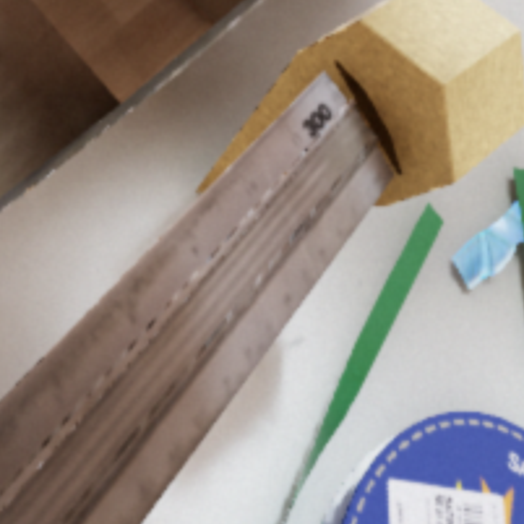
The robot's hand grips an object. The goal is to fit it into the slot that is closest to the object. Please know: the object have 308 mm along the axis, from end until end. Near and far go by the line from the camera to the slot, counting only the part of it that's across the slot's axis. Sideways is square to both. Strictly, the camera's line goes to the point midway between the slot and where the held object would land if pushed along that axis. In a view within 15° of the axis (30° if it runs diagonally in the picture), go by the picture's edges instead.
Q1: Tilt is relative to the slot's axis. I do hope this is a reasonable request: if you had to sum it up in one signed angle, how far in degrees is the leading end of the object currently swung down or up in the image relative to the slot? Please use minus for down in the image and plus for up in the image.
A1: +7.8°
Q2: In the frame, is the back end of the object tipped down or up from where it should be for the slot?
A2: down
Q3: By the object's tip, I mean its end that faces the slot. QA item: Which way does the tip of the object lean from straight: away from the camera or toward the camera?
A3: The tip leans 14.6° away from the camera.
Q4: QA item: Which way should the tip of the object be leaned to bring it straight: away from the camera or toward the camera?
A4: The tip should be leaned 14.6° toward the camera.
